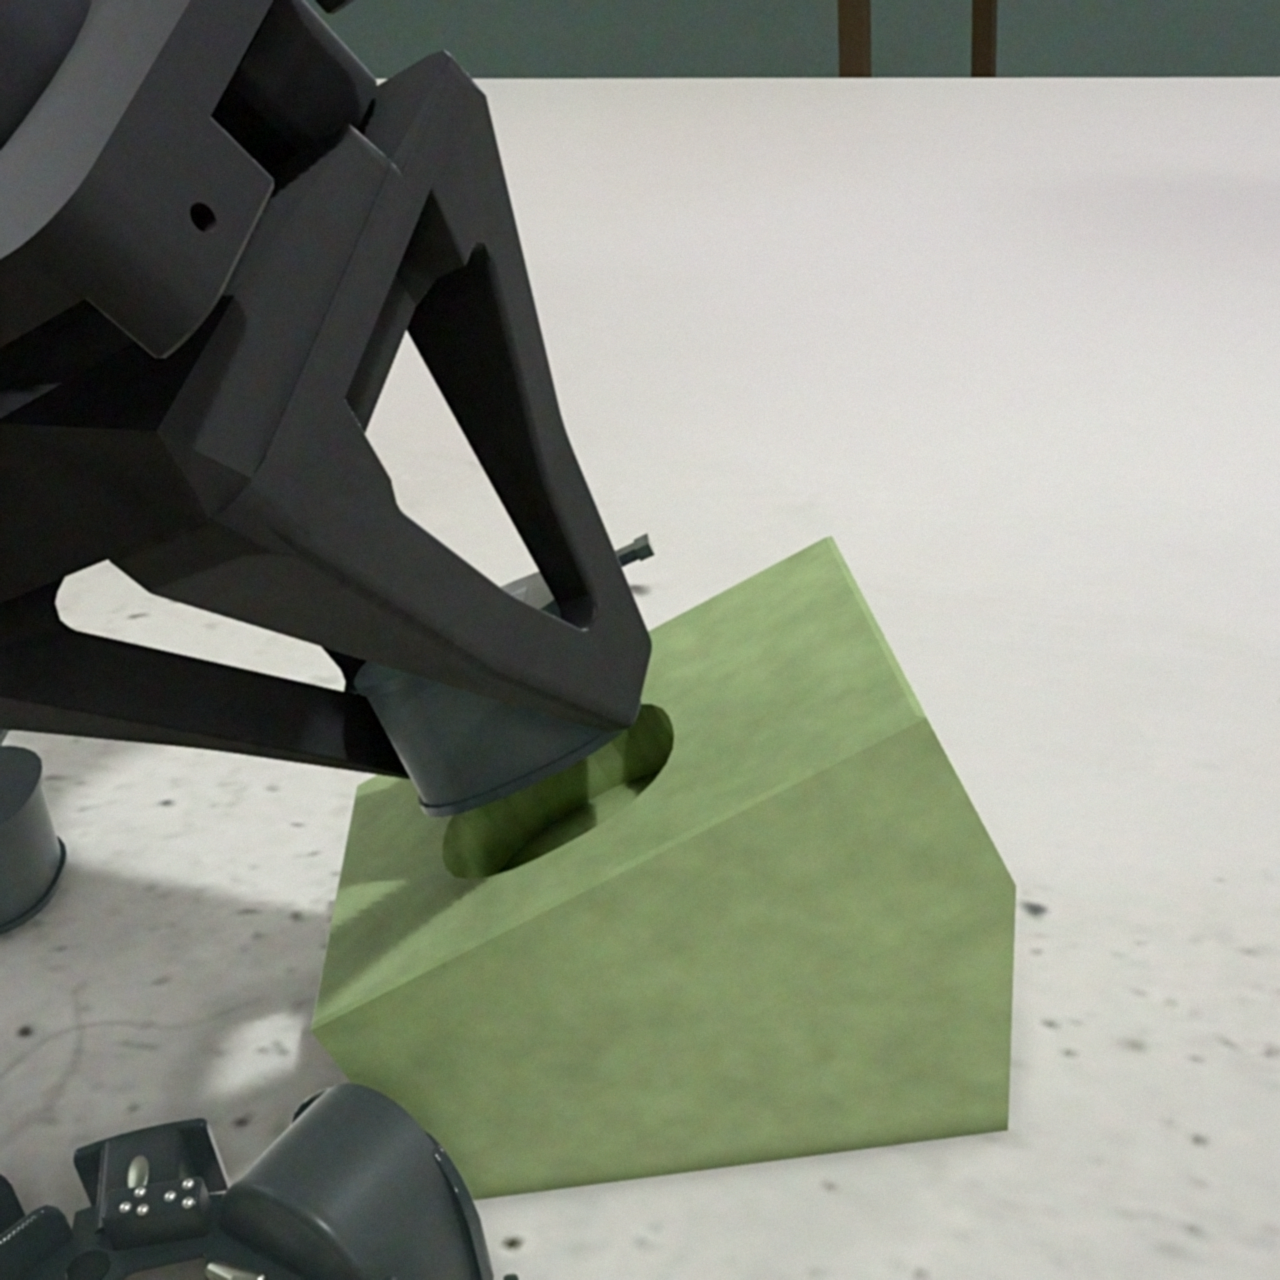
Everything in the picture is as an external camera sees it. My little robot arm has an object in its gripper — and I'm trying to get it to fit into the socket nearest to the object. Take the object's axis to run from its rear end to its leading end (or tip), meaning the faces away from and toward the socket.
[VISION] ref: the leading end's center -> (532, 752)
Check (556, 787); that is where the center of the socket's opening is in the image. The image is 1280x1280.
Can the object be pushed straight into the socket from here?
Not yet. Swing the object's rear end 6° left and 7° toward the camera, pivoting on its leading end. Then push it straight in.
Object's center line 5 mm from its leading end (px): (516, 721)
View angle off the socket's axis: 65°
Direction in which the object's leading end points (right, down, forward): [0.43, 0.87, 0.25]
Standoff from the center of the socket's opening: 6.6 mm
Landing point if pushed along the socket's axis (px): (556, 788)
